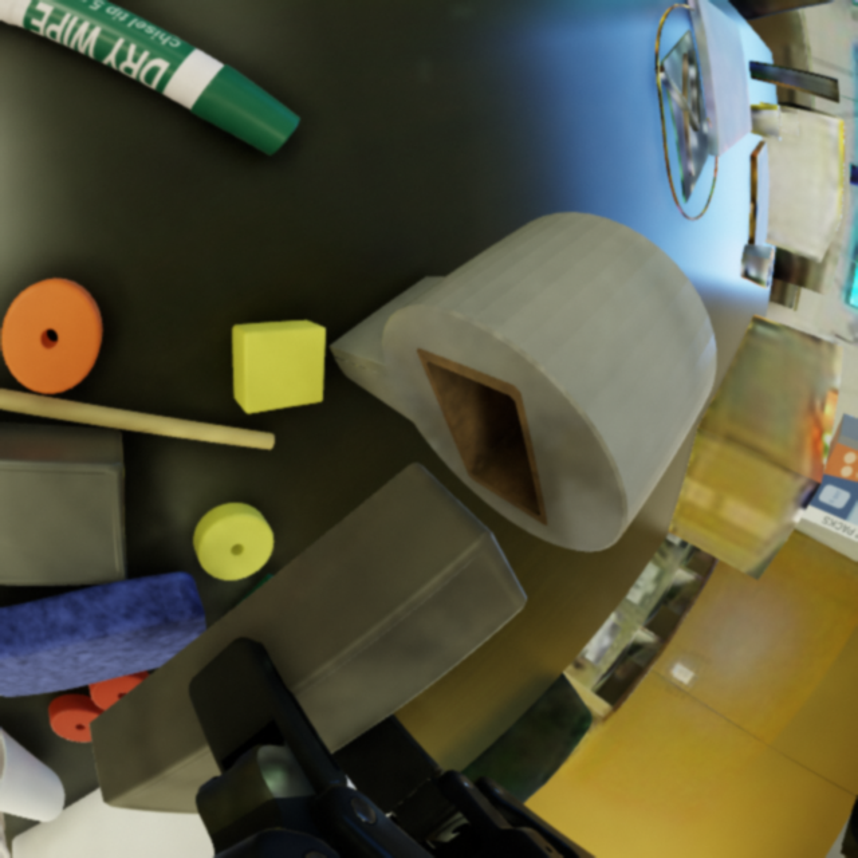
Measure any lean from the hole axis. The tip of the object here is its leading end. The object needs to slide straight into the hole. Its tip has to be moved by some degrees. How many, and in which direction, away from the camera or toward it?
6.9 degrees, away from the camera.

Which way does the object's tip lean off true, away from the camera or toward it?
Toward

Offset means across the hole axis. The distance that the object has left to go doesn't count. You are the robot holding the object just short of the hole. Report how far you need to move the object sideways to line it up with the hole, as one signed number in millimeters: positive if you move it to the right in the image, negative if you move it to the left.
-15.2 mm

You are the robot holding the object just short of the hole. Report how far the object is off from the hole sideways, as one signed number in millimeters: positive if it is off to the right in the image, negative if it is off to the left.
+15.2 mm

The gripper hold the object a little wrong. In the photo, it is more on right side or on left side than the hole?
Right side

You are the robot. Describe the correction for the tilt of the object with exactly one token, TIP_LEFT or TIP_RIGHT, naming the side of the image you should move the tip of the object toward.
TIP_LEFT

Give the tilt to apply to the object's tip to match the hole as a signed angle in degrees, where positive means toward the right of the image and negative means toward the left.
-4.2°
